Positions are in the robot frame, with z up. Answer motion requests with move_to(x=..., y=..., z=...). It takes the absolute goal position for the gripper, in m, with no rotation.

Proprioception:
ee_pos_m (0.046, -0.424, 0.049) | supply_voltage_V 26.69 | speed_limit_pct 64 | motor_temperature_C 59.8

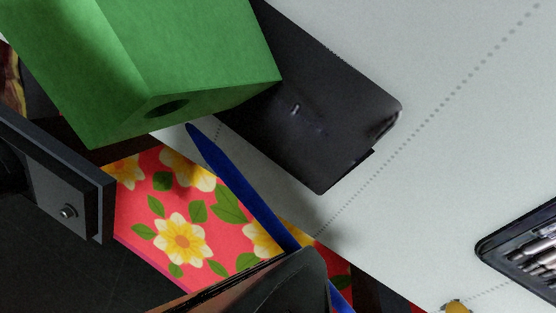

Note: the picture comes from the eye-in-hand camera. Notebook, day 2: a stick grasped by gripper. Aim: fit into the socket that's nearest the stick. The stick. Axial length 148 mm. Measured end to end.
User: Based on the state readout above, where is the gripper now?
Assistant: (0.046, -0.424, 0.049)
